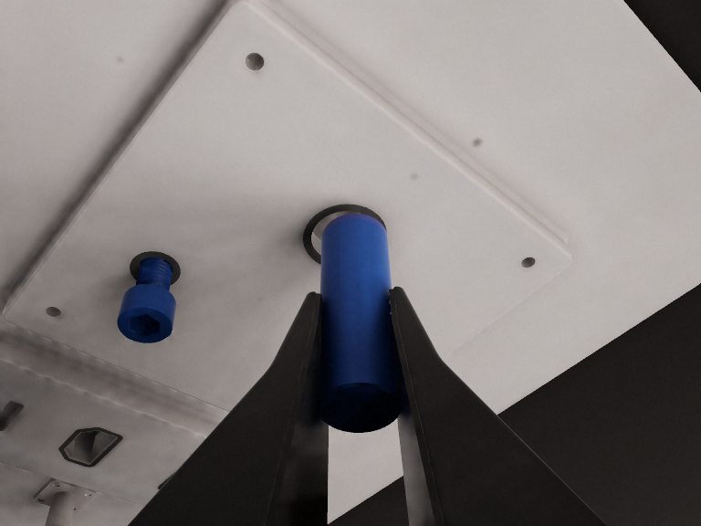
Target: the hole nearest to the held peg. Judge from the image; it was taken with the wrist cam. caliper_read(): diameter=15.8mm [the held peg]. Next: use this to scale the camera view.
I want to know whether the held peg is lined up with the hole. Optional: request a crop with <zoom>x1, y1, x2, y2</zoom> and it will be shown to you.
<zoom>200, 100, 510, 410</zoom>
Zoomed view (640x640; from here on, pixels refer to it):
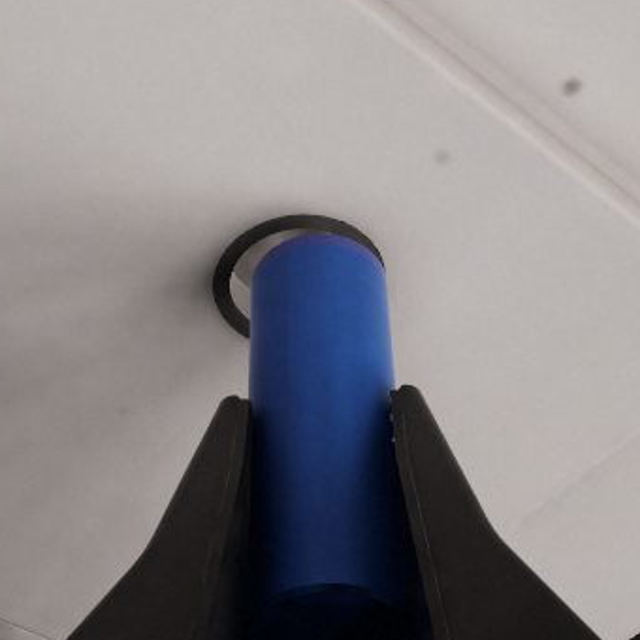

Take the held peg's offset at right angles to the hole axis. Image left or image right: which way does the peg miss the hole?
Image right

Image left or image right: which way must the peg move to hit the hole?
Image left

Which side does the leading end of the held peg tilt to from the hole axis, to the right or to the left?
Right

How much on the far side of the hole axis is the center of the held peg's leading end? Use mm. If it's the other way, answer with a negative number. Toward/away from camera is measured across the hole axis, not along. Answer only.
-4.9

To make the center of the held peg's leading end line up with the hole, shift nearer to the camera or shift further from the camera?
Further

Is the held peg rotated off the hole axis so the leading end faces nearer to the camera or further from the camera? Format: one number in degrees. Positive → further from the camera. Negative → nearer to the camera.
-0.6
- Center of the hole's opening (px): (299, 284)
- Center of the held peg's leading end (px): (319, 284)
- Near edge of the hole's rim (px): (291, 229)
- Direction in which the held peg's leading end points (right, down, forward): [-0.01, -0.68, 0.73]
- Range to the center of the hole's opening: 16.7 cm
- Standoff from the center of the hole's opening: 6.2 mm
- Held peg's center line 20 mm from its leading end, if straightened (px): (336, 404)
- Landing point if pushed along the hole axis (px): (314, 251)
